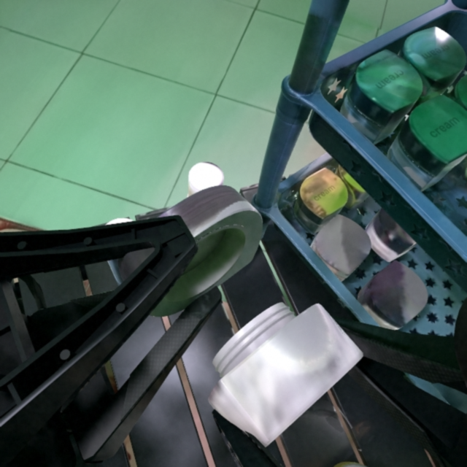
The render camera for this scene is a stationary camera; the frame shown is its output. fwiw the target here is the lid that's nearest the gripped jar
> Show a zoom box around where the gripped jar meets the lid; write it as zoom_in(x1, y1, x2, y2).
zoom_in(90, 190, 360, 460)
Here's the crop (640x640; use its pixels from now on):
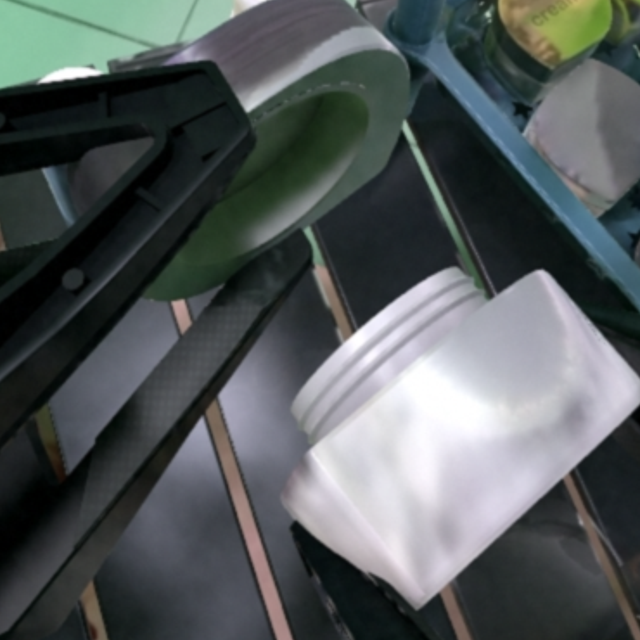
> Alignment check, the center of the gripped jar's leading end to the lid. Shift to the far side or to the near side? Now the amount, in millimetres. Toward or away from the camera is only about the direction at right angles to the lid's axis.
Near side, 18.9 mm
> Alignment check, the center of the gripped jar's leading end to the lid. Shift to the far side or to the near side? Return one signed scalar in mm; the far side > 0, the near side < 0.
-18.9
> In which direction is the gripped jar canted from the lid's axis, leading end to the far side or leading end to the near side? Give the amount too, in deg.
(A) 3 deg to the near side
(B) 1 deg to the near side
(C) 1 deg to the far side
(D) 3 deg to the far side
A
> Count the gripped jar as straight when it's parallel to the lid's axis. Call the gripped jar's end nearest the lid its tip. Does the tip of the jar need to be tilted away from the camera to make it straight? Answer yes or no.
yes
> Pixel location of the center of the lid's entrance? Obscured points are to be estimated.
[275, 182]
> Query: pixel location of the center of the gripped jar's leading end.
[377, 341]
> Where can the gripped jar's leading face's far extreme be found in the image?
[389, 353]
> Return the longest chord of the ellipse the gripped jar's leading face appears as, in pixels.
221 px
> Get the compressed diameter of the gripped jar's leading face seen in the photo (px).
38 px
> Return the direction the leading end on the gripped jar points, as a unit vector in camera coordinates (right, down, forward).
[-0.62, -0.69, 0.36]
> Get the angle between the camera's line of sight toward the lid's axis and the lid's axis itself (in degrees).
66 deg
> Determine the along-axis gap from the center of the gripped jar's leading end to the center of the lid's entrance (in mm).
25.0 mm
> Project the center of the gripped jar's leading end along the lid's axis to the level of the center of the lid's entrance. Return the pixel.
[287, 229]
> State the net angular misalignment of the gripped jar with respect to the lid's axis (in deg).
3 deg
